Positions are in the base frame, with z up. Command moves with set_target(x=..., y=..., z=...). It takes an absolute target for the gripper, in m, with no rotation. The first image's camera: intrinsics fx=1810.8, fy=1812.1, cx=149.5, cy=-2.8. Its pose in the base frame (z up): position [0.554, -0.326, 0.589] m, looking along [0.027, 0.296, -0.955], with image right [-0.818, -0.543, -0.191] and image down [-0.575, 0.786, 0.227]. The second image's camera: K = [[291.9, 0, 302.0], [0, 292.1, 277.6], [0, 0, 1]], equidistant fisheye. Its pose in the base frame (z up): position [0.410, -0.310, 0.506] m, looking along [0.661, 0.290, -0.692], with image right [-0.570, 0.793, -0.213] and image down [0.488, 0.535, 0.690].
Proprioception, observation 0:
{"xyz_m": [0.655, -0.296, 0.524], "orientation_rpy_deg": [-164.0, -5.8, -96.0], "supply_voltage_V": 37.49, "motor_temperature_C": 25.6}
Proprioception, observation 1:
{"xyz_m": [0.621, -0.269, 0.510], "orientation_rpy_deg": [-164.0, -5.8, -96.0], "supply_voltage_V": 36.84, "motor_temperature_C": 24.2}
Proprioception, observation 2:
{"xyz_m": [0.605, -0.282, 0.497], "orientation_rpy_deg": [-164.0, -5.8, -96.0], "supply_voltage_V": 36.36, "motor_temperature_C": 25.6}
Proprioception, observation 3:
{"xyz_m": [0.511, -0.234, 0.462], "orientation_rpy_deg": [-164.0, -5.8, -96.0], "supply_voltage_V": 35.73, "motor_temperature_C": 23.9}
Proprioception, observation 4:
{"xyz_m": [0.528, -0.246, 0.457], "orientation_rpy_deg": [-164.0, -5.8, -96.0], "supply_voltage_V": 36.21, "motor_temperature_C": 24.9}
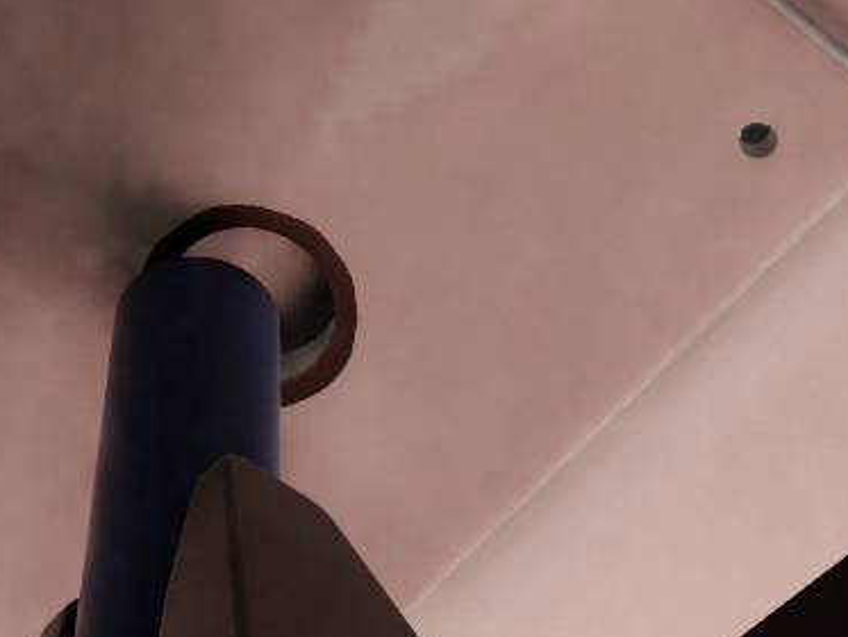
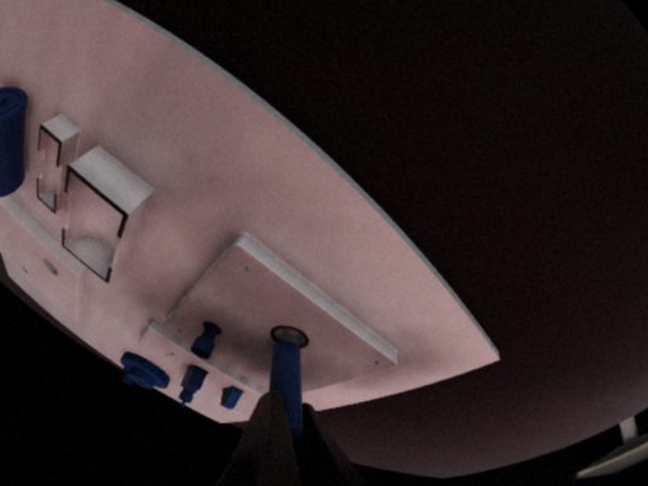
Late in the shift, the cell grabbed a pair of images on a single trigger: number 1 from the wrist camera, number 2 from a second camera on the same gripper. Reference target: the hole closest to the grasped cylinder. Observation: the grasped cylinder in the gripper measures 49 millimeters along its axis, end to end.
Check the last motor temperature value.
24.9 C
